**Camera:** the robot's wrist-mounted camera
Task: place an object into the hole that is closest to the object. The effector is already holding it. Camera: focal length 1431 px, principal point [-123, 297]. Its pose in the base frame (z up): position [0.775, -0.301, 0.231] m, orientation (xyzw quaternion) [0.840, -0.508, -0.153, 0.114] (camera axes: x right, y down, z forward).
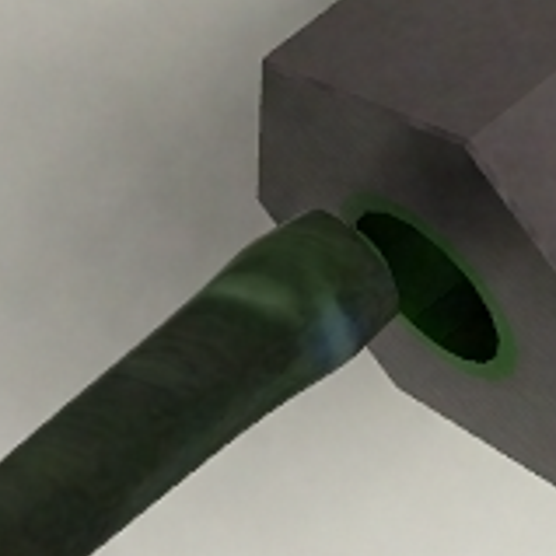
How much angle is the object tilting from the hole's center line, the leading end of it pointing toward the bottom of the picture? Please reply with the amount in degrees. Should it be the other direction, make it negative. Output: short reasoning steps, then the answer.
Leading end at [361, 251]
50 mm back along its center line: [15, 530]
If it were straight, that would be at [12, 526]
The difference has a component of 5.7 px toward the bottom of the picture
At about 9.32 px/mm, that's 5.7 / 9.32 = 0.6 mm
Its back end leans asin(0.6 / 50) = 1° that way, so its leading end points toward the top of the picture
Final answer: -1
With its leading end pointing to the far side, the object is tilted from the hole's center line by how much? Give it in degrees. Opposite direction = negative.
0
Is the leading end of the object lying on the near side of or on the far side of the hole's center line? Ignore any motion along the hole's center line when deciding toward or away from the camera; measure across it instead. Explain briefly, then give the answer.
Leading end at [361, 251], hole at [424, 287]
Gap along the axis ≈ 3.7 mm
Pushed straight in, it lands at [386, 231]
Its miss has a component of 8.9 px to the near side
Scale that way ≈ 3.46 px/mm
Offset = 8.9 / 3.46 = 2.6 mm
Final answer: near side
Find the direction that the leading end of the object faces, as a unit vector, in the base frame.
[0.81, -0.42, -0.41]
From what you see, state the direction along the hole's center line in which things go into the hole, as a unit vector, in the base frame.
[0.81, -0.43, -0.40]
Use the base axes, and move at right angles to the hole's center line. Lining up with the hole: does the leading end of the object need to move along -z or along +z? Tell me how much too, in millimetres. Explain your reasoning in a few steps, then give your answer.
Move toward the bottom of the picture ≈ 7.4 mm, along [-0.29, -0.88, 0.37]
Move to the far side ≈ 2.6 mm, along [-0.52, -0.18, -0.84]
z: 7.4 × 0.37 + 2.6 × -0.84 = 0.6 mm
Final answer: +z, 0.6 mm
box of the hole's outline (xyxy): [355, 211, 499, 363]
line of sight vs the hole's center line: 68 deg
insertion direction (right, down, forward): [0.79, -0.60, 0.09]
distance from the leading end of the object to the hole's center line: 7.9 mm
